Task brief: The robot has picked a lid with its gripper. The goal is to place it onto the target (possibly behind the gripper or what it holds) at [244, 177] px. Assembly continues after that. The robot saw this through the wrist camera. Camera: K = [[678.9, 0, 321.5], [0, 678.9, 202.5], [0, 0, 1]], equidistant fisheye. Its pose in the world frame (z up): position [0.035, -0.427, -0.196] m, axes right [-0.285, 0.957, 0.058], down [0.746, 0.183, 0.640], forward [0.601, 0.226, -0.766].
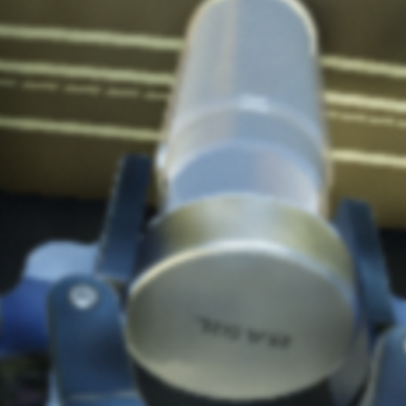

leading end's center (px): (240, 280)
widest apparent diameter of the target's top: 174 px
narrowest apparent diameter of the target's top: 137 px
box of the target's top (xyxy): [157, 102, 331, 241]
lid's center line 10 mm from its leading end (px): (240, 319)
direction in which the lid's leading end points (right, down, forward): [-0.07, -0.63, 0.77]
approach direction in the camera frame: [-0.06, -0.64, 0.77]
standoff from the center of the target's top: 37.1 mm
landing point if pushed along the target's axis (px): (245, 167)
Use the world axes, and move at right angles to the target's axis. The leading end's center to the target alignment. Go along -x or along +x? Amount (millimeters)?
3.1 mm +x
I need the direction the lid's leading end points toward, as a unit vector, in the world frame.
[0.01, -0.01, -1.00]
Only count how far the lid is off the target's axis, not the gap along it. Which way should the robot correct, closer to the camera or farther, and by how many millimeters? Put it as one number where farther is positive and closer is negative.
+3.1 mm
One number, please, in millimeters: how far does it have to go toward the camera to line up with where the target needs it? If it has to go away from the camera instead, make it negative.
-3.1 mm
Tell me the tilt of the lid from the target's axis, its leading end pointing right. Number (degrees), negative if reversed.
-1
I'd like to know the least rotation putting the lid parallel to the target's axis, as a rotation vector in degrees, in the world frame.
[1, 1, 0]
